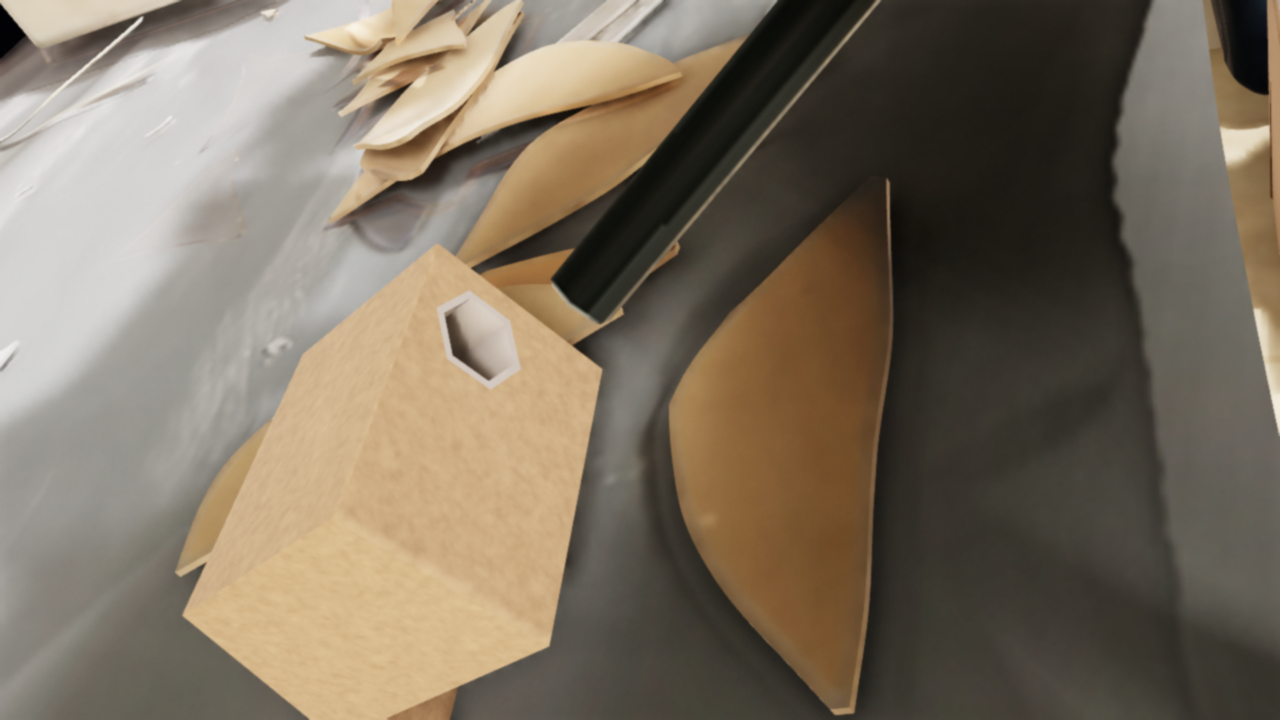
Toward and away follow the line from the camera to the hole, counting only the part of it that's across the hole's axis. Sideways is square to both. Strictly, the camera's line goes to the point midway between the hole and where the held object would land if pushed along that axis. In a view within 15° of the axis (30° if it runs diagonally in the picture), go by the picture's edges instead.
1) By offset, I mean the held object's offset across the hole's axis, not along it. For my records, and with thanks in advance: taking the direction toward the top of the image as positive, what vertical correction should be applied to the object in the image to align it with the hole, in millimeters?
+3.4 mm
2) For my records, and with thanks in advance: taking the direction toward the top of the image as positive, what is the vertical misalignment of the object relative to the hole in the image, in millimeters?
-3.4 mm
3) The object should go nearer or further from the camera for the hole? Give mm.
Further, 7.0 mm.
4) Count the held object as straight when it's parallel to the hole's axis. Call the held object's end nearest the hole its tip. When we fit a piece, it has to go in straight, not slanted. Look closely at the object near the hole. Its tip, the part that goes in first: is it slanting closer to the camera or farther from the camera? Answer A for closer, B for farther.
A
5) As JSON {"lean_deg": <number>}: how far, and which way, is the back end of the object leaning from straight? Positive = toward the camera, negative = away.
{"lean_deg": -20}
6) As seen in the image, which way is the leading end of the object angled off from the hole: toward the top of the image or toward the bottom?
bottom
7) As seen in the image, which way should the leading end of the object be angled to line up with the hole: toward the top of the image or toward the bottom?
top
